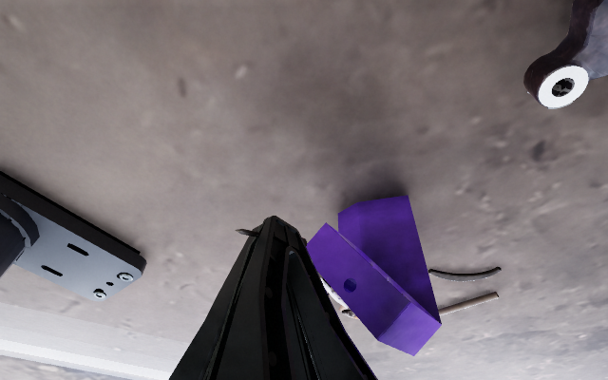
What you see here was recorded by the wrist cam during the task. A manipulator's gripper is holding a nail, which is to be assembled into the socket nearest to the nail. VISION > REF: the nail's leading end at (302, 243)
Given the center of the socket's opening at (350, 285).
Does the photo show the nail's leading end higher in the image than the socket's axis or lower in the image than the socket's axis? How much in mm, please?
3.5 mm higher
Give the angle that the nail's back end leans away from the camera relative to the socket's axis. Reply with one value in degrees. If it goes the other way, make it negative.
-9
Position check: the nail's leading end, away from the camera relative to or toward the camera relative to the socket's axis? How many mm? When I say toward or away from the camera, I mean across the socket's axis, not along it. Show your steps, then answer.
Leading end at (302, 243), socket at (350, 285)
Gap along the axis ≈ 30.4 mm
Pushed straight in, it lands at (343, 270)
Its miss has a component of 13.7 px away from the camera
Scale that way ≈ 2.13 px/mm
Offset = 13.7 / 2.13 = 6.4 mm
So: 6.4 mm away
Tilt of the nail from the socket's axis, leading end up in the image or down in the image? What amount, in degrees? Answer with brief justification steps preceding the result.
Leading end at (302, 243)
30 mm back along its center line: (244, 231)
If it were straight, that would be at (245, 206)
The difference has a component of 22.2 px down in the image
At about 3.49 px/mm, that's 22.2 / 3.49 = 6.4 mm
Its back end leans asin(6.4 / 30) = 12° that way, so its leading end points up in the image
So: 12° up
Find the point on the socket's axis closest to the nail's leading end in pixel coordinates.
(308, 259)
